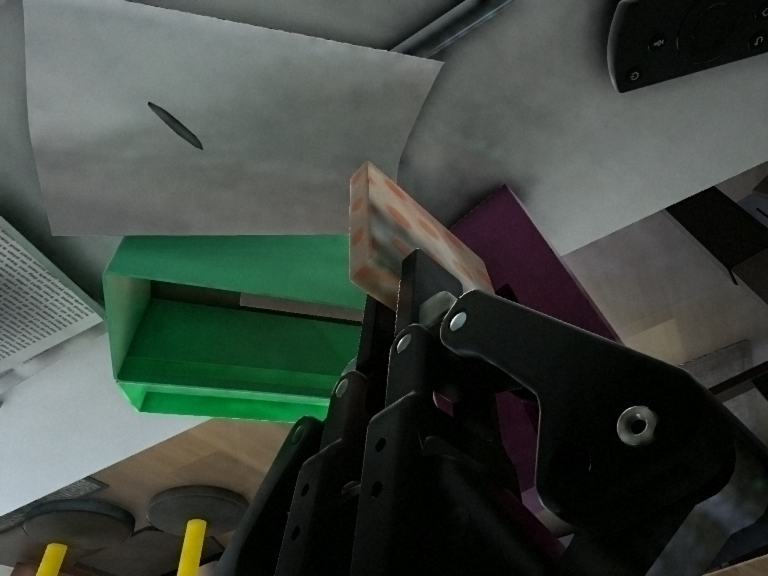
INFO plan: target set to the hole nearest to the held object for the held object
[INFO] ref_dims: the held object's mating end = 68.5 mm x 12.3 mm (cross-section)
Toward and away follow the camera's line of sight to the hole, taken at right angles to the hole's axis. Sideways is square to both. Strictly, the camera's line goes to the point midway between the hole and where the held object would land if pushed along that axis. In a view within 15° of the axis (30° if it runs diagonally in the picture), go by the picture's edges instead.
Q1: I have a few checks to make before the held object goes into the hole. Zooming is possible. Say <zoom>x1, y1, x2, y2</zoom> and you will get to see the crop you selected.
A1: <zoom>290, 176, 690, 576</zoom>
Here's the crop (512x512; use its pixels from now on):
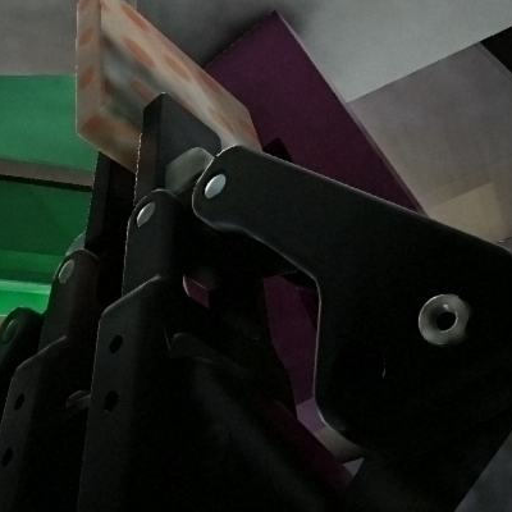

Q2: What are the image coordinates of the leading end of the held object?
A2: (256, 179)

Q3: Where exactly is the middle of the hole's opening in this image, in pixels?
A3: (295, 222)

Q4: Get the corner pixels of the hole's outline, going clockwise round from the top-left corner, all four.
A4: (241, 163), (279, 135), (369, 303), (316, 334)

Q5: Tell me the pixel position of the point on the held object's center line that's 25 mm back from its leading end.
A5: (205, 143)

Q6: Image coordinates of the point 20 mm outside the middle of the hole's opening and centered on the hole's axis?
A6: (260, 194)

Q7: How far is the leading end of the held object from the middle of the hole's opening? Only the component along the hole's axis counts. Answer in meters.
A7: 0.0116 m

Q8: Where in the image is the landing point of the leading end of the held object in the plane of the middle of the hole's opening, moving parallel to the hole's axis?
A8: (275, 195)

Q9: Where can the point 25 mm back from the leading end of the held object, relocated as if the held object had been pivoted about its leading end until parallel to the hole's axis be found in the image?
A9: (211, 142)

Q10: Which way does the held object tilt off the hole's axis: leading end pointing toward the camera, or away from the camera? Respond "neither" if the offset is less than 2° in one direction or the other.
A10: toward

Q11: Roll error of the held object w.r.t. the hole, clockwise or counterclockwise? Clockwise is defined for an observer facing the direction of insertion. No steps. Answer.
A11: clockwise

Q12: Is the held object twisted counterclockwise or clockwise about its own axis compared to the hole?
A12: clockwise

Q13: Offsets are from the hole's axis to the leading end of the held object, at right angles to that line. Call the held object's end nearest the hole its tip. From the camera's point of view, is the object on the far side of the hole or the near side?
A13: The far side

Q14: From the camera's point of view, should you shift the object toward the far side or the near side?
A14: The near side

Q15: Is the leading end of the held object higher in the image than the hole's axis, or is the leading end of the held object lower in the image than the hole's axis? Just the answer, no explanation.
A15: higher

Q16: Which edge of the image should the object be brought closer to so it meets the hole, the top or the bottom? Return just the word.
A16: bottom
